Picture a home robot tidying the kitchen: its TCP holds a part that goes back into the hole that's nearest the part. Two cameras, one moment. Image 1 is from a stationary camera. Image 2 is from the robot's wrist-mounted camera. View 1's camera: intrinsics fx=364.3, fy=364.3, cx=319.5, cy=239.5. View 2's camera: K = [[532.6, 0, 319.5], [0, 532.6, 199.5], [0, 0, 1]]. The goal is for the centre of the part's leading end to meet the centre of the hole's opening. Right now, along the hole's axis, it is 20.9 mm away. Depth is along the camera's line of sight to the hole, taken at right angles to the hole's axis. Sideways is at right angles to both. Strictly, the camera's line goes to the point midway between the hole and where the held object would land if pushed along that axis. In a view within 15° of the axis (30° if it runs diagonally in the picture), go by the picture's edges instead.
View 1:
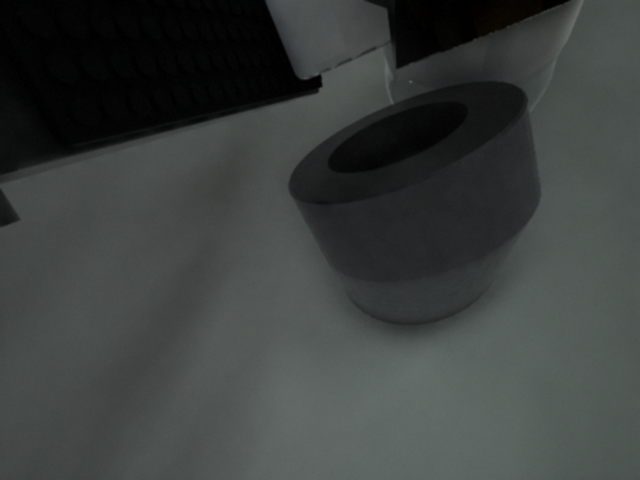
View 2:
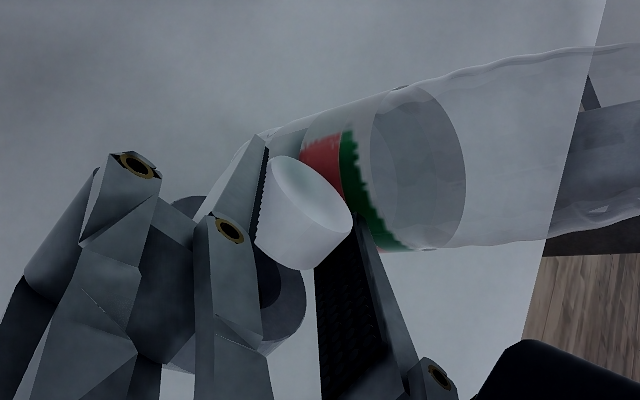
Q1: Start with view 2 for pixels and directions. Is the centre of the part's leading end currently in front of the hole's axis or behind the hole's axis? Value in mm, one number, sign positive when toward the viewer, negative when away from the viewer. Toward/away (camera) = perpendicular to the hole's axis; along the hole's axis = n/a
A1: +2.0
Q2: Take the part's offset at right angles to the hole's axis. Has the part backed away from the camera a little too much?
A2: No
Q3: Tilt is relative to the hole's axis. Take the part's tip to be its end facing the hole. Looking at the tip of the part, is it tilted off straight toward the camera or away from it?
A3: Toward
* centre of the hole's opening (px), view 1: (392, 135)
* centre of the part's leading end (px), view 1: (367, 51)
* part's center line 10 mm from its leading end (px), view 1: (351, 2)
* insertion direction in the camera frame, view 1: [0.41, 0.78, 0.47]
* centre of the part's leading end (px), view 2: (276, 232)
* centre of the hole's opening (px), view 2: (238, 262)
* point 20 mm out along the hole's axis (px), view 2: (272, 226)
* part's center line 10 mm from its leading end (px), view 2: (296, 211)
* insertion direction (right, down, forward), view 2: [-0.63, 0.63, 0.45]
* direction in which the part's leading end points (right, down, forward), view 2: [-0.64, 0.67, 0.37]
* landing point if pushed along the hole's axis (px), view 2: (239, 269)
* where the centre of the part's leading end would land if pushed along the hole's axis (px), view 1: (396, 137)
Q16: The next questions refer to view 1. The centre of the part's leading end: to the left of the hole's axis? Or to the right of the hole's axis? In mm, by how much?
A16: 0.7 mm right
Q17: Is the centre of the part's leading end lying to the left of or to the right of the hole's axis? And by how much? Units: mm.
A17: 0.7 mm right
